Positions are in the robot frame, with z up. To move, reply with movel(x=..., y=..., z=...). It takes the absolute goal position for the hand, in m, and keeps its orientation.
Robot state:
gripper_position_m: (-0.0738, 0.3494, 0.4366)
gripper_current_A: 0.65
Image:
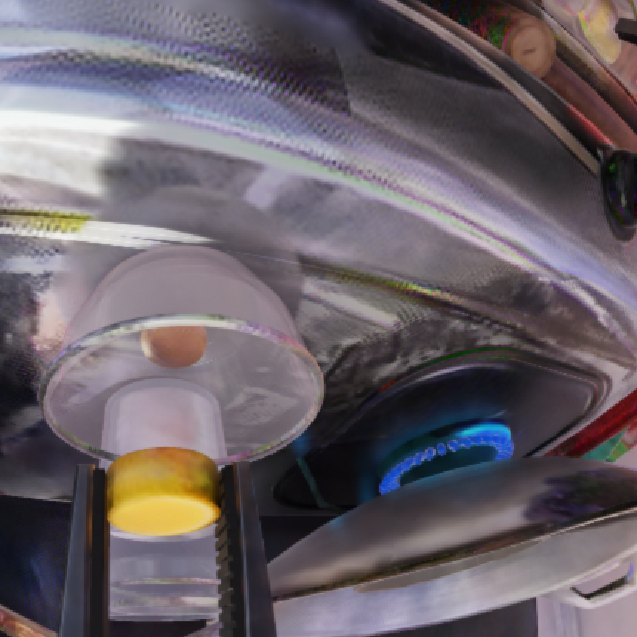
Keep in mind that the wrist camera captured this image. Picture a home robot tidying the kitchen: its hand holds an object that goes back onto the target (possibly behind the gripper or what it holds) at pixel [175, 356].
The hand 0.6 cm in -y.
movel(x=-0.0738, y=0.3434, z=0.4366)
